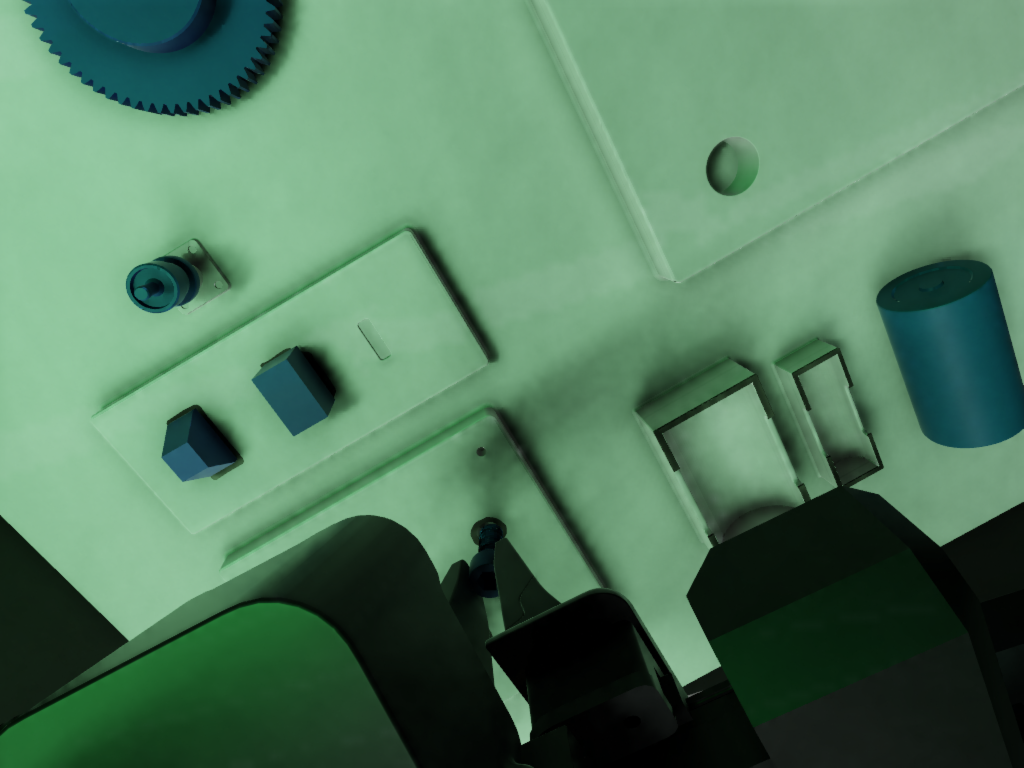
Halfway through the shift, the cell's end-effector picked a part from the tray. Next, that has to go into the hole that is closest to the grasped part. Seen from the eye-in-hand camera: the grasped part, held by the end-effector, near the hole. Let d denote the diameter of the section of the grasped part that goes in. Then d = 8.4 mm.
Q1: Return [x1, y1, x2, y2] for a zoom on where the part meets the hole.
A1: [440, 490, 550, 600]
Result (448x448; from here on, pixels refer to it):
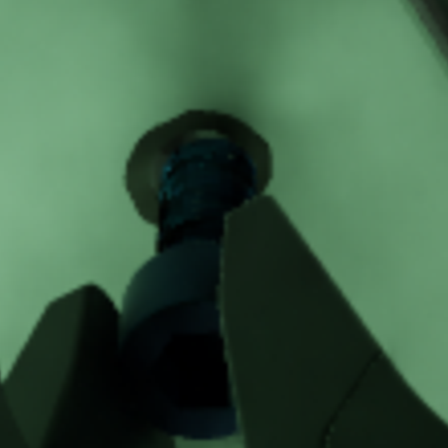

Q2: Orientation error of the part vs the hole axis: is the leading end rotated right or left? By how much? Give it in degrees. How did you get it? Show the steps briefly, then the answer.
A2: Leading end at (209,176)
20 mm back along its center line: (205,311)
If it were straight, that would be at (233,311)
The difference has a component of 28.0 px left
At about 12.7 px/mm, that's 28.0 / 12.7 = 2.2 mm
Its back end leans asin(2.2 / 20) = 6° that way, so its leading end points right
Answer: right, 6 degrees

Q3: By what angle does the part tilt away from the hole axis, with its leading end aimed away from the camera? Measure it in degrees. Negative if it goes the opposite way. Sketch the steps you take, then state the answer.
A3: Leading end at (209,176)
20 mm back along its center line: (205,311)
If it were straight, that would be at (233,311)
The difference has a component of 4.9 px towards the camera
At about 10.79 px/mm, that's 4.9 / 10.79 = 0.5 mm
Its back end leans asin(0.5 / 20) = 1° that way, so its leading end points away from the camera
Answer: 1

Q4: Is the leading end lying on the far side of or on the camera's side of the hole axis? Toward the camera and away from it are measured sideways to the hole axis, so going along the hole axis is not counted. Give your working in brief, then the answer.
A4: Leading end at (209,176), hole at (198,174)
Gap along the axis ≈ 4.4 mm
Pushed straight in, it lands at (204,149)
Its miss has a component of 23.5 px towards the camera
Scale that way ≈ 9.88 px/mm
Offset = 23.5 / 9.88 = 2.4 mm
Answer: camera's side
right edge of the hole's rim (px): (248,164)
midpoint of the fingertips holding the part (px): (183,300)
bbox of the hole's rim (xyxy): [149, 130, 247, 218]
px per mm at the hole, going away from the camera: 9.8
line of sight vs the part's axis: 31 degrees
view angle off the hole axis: 32 degrees
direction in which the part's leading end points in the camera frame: [-0.02, -0.31, 0.95]
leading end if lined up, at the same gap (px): (203,201)
